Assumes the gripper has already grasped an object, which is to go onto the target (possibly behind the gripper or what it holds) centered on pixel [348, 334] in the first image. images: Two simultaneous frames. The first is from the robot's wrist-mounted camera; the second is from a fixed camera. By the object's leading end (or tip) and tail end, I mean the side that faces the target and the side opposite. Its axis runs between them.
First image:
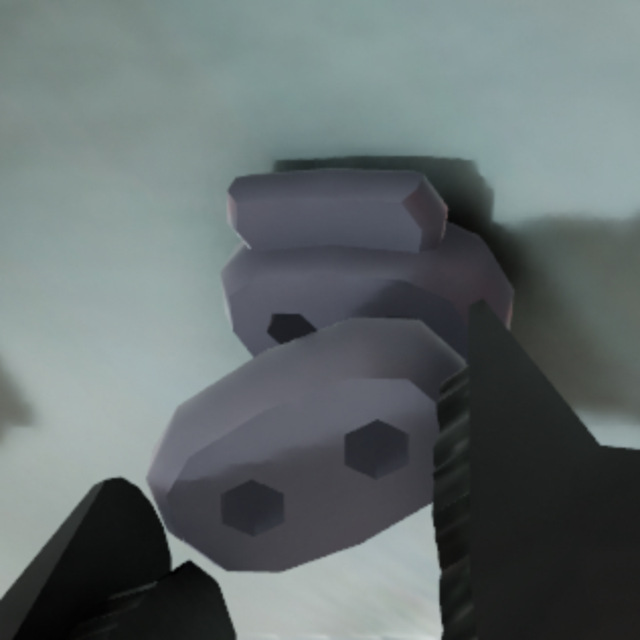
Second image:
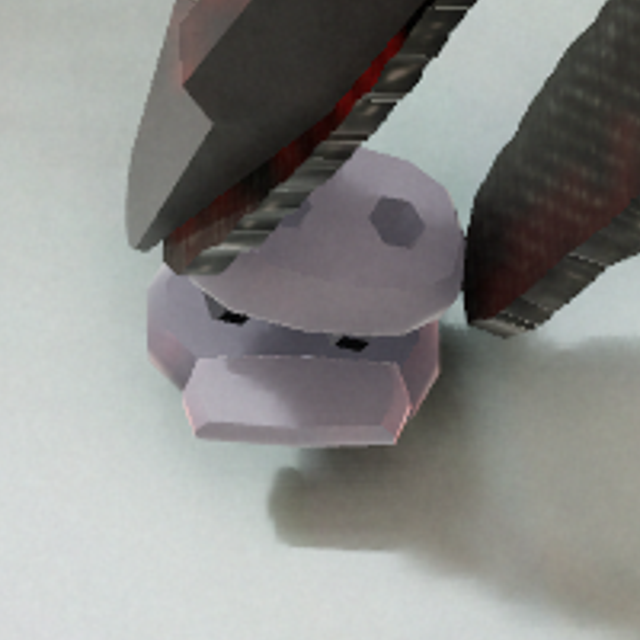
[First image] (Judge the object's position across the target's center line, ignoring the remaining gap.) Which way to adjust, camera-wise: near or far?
Far.

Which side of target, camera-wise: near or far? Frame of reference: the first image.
Near.

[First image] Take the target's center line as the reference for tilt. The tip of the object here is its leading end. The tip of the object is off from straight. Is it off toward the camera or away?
away

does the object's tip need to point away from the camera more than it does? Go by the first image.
no

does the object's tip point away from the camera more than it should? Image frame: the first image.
yes

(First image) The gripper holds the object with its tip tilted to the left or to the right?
The tip is tilted to the left.

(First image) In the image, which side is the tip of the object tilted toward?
Left

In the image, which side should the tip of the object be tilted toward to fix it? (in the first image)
Right
